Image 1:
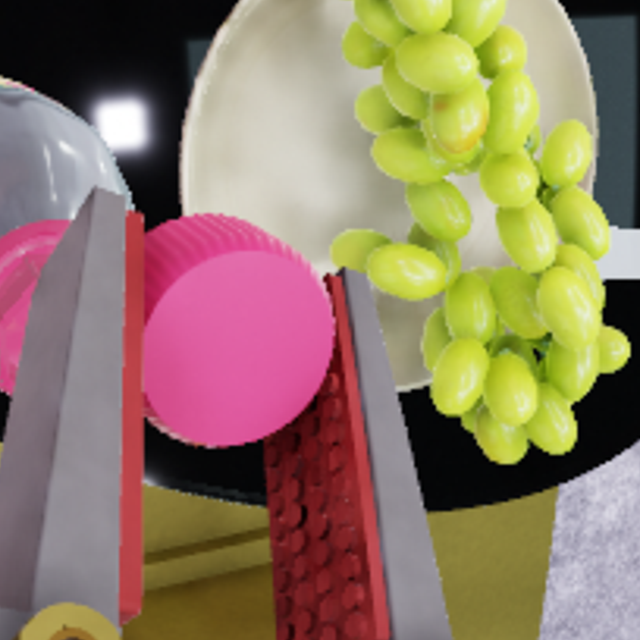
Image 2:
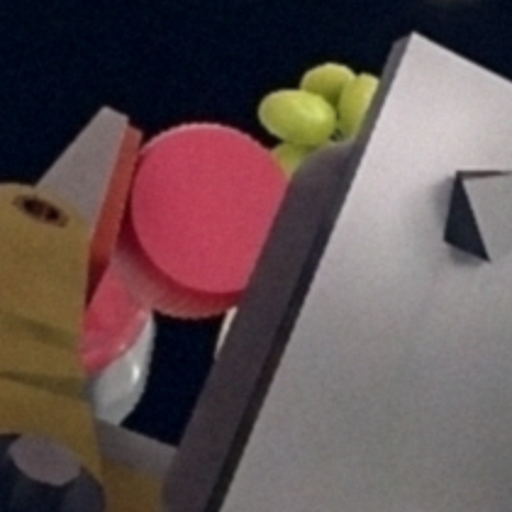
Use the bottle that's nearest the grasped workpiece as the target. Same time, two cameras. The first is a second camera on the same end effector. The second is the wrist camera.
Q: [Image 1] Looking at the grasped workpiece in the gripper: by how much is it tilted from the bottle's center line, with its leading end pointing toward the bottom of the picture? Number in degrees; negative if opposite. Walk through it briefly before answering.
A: Leading end at (200,314)
10 mm back along its center line: (224,336)
If it were straight, that would be at (224,336)
The difference has a component of 0.5 px toward the bottom of the picture
At about 6.95 px/mm, that's 0.5 / 6.95 = 0.1 mm
Its rear end leans asin(0.1 / 10) = 1° that way, so its leading end points toward the top of the picture
Answer: -1
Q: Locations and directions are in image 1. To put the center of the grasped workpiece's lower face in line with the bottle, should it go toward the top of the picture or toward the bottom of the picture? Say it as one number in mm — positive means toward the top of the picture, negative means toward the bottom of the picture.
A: -6.3
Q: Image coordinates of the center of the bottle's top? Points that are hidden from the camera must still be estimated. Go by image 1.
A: (75,346)
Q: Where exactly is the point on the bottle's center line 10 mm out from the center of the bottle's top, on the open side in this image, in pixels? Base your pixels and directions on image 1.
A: (89,368)
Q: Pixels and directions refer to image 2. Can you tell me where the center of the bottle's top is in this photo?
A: (82,273)
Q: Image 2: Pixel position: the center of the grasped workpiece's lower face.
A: (190,230)
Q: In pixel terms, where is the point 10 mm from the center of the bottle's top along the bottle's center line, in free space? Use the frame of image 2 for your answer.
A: (92,261)
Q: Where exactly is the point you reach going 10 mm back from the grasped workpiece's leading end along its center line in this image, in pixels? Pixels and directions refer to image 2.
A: (206,216)
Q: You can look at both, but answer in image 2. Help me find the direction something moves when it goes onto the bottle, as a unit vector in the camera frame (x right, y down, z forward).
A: [-0.36, 0.31, 0.88]
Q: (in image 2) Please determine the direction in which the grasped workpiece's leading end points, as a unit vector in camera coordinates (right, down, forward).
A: [-0.36, 0.30, 0.88]
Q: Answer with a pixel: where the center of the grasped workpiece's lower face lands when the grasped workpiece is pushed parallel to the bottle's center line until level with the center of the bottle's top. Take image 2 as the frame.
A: (177,242)
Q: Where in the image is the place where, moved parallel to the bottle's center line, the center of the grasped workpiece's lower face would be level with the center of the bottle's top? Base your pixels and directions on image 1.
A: (182,297)
